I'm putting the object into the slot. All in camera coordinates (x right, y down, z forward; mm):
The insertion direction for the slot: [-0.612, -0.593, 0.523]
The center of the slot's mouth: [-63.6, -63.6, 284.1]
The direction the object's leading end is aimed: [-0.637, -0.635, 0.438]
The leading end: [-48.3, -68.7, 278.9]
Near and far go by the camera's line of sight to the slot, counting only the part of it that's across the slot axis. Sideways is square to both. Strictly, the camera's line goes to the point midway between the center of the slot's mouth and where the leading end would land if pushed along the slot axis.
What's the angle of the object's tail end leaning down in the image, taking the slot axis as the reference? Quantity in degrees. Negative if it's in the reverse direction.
1

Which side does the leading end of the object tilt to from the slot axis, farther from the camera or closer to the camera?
closer

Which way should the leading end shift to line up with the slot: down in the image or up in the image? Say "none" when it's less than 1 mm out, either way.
down
